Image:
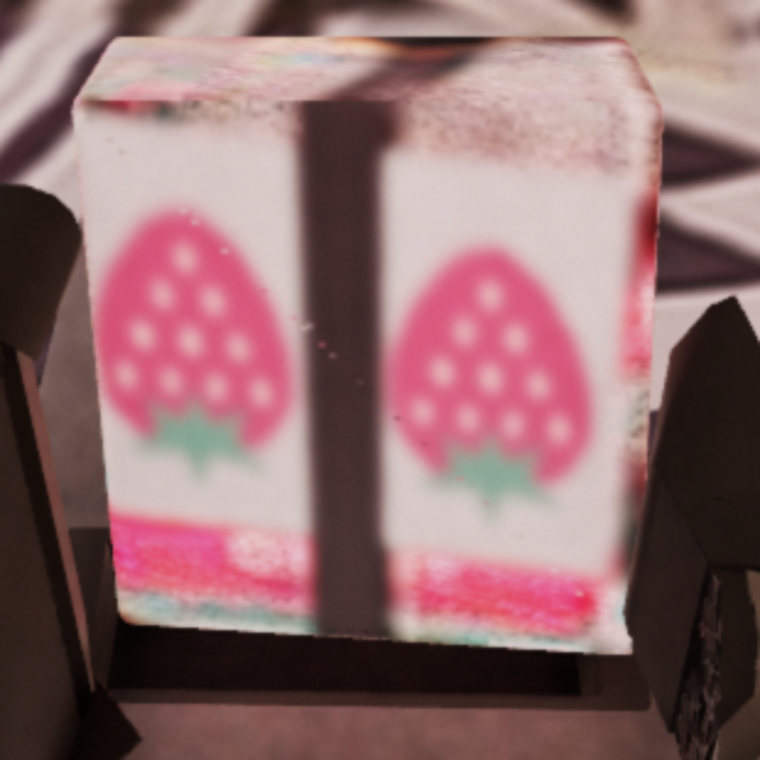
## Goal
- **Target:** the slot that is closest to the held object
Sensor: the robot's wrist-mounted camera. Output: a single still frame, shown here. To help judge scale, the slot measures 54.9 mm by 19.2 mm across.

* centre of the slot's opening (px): [342, 613]
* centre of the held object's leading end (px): [376, 585]
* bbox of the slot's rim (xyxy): [82, 539, 605, 696]
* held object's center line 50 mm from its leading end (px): [405, 153]
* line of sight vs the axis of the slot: 34 degrees
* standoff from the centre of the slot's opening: 0.56 cm
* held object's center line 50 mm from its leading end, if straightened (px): [385, 232]
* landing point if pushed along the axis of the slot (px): [375, 615]

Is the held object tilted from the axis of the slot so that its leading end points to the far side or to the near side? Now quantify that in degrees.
near side, 16 degrees

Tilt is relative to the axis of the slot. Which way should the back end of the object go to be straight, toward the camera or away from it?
Toward the camera, by 16°.

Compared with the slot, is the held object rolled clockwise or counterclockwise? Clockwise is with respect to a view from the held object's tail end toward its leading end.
clockwise

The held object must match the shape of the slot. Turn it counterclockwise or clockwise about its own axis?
counterclockwise

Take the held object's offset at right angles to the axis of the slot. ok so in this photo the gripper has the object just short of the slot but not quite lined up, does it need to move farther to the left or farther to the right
farther to the left

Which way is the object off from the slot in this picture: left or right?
right

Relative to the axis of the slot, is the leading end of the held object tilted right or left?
left

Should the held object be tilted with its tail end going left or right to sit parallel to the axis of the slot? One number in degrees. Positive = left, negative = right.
2
